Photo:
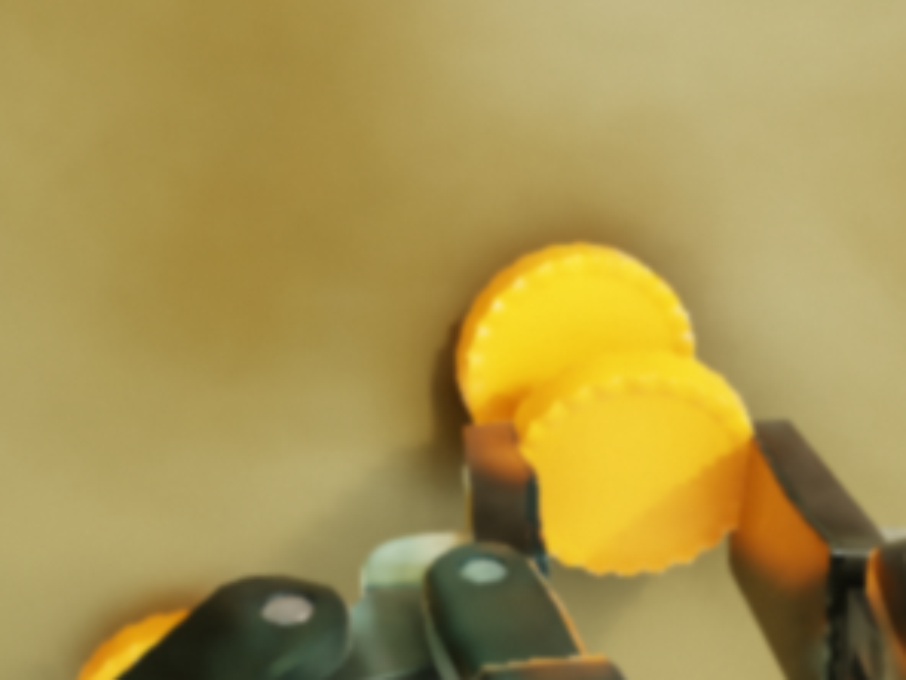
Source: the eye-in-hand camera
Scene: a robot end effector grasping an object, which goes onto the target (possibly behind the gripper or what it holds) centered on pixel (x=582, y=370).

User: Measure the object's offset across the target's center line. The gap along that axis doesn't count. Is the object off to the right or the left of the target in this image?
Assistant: The right
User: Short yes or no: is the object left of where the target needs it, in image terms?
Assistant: No
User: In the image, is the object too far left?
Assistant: No
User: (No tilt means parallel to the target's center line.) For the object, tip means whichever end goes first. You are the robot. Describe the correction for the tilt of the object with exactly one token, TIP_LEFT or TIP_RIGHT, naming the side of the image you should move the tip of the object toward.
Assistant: TIP_LEFT
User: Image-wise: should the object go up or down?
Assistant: Up
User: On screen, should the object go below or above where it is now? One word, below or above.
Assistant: above
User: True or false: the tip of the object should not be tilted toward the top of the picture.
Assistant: True
